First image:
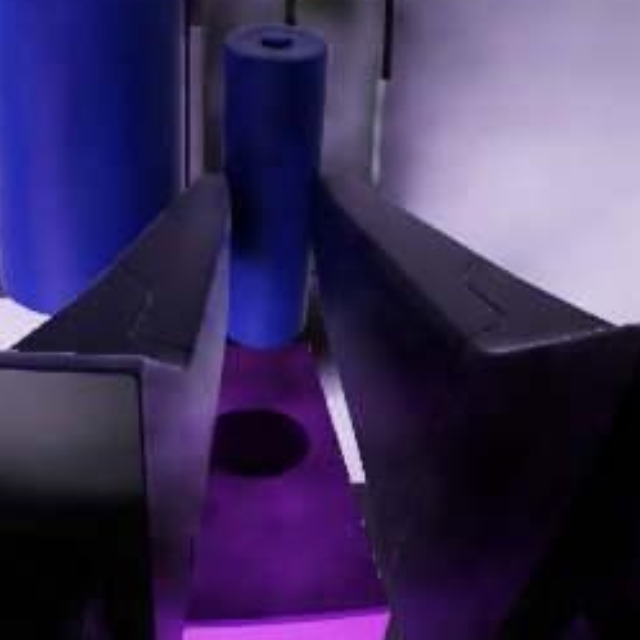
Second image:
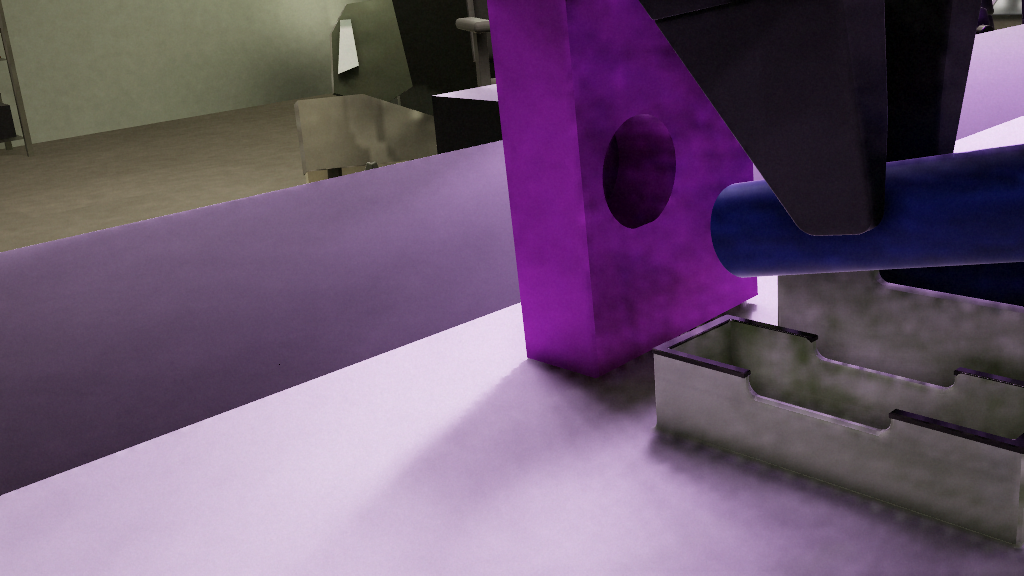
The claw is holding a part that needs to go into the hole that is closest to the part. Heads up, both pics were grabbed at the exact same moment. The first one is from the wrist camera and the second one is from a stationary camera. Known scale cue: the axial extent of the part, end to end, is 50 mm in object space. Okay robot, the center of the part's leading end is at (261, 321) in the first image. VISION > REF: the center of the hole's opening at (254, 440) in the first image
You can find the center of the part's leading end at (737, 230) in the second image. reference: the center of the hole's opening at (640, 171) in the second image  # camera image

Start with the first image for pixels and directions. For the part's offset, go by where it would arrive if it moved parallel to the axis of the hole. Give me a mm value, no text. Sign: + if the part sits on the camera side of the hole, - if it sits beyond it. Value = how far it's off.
-7.5
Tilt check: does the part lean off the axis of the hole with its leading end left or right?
Left
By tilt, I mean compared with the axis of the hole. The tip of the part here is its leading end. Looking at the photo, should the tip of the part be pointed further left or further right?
It should be pointed further right.
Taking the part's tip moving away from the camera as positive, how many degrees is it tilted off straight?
12°
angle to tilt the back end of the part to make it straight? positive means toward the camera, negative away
-12°
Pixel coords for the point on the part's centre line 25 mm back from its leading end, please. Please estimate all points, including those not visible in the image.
(269, 196)
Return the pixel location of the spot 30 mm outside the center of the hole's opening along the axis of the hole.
(261, 289)
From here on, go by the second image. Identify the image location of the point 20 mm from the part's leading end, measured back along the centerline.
(849, 219)
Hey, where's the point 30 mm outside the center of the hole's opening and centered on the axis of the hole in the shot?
(794, 189)
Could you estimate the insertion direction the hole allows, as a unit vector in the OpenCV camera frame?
[-0.68, -0.16, 0.71]
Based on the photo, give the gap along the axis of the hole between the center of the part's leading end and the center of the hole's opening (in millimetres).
20.1
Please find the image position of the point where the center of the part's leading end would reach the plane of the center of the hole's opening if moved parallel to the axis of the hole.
(639, 215)
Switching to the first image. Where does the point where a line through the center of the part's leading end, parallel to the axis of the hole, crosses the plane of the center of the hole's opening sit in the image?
(257, 415)
